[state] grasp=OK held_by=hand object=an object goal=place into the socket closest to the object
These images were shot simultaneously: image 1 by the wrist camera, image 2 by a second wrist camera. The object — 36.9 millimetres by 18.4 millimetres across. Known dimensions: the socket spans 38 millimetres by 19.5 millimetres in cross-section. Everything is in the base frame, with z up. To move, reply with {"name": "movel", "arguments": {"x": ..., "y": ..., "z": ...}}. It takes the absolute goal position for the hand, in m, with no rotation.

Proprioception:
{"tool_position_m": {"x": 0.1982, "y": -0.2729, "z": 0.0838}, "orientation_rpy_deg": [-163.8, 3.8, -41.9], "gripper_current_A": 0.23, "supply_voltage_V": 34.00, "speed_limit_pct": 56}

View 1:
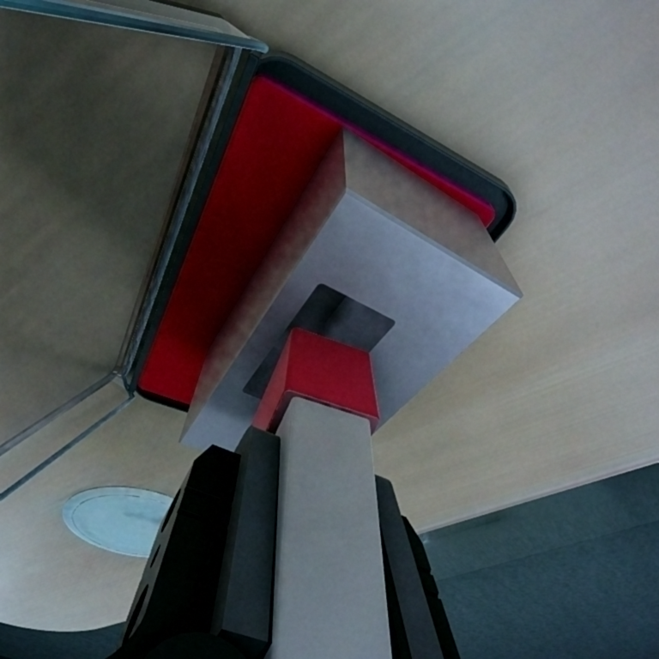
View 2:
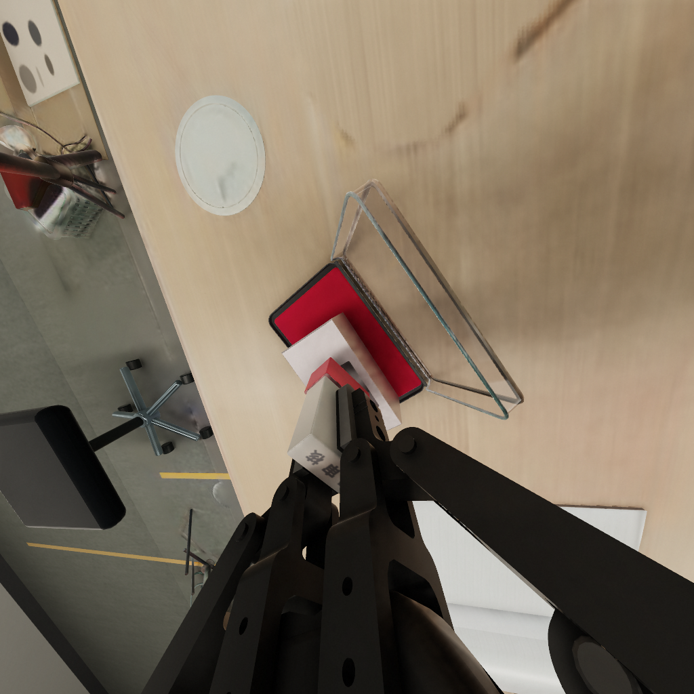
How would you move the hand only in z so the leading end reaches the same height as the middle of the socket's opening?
{"name": "movel", "arguments": {"x": 0.1982, "y": -0.2729, "z": 0.0789}}
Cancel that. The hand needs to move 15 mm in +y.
{"name": "movel", "arguments": {"x": 0.1982, "y": -0.2579, "z": 0.0838}}
